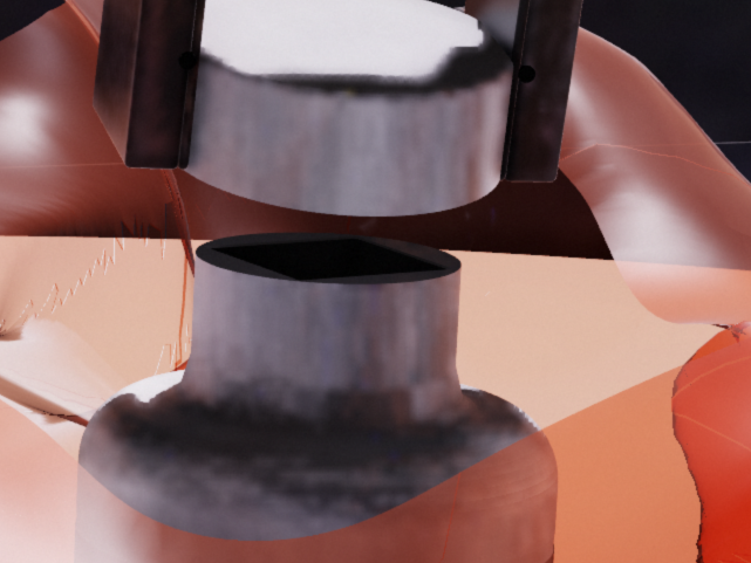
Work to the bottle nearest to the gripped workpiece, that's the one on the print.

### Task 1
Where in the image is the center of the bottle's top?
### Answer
(328, 257)
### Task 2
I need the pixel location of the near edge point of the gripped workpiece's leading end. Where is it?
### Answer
(327, 213)
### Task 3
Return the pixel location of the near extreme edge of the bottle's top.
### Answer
(326, 283)
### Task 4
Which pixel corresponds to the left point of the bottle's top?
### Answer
(193, 250)
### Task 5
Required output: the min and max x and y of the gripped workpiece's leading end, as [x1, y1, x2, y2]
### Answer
[163, 96, 500, 216]
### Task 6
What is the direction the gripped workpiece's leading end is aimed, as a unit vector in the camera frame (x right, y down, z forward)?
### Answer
[-0.08, 0.93, 0.37]
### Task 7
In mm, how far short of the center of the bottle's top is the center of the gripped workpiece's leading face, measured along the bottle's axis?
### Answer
11.7 mm
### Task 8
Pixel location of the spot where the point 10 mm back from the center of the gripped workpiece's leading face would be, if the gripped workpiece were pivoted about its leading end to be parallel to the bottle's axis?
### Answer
(336, 69)
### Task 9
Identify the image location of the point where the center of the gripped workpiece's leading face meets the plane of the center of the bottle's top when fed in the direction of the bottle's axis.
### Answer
(327, 254)
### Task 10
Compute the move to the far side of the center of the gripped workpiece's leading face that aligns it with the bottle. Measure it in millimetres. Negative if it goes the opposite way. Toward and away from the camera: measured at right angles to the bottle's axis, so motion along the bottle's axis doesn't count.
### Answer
-1.6
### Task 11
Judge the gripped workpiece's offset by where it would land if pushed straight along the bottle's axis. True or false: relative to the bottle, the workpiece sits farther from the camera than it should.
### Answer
True
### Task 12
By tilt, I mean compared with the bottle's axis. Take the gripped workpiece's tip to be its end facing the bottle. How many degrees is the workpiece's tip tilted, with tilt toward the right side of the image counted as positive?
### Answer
-3°
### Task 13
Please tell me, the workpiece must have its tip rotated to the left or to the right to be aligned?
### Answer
To the right.
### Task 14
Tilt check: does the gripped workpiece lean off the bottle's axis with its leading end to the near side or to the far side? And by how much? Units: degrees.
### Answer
Far side, 10 deg
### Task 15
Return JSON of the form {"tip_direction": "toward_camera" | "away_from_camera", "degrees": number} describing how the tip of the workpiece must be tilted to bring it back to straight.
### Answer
{"tip_direction": "toward_camera", "degrees": 10}
